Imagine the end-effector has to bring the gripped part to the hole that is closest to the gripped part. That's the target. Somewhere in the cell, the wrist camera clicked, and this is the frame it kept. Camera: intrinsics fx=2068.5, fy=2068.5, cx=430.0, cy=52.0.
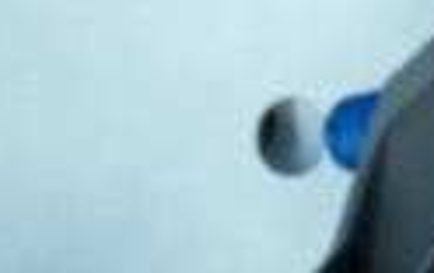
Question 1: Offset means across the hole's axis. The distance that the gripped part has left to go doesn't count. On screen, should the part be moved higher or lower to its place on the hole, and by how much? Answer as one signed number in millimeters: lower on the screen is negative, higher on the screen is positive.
-1.4 mm
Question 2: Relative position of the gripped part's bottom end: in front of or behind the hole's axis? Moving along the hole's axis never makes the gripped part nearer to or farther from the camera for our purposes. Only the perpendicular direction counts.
In front
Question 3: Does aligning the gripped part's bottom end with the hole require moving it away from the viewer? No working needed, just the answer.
Yes
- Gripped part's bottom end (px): x=353, y=134
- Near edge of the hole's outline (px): x=258, y=130
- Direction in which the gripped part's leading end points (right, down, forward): [-0.58, 0.14, 0.80]
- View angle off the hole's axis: 27°
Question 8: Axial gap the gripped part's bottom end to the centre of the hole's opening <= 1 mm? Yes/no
No
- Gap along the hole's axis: 20.3 mm
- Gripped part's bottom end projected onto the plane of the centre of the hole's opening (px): x=269, y=120
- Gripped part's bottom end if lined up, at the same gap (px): x=378, y=151
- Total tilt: 12°
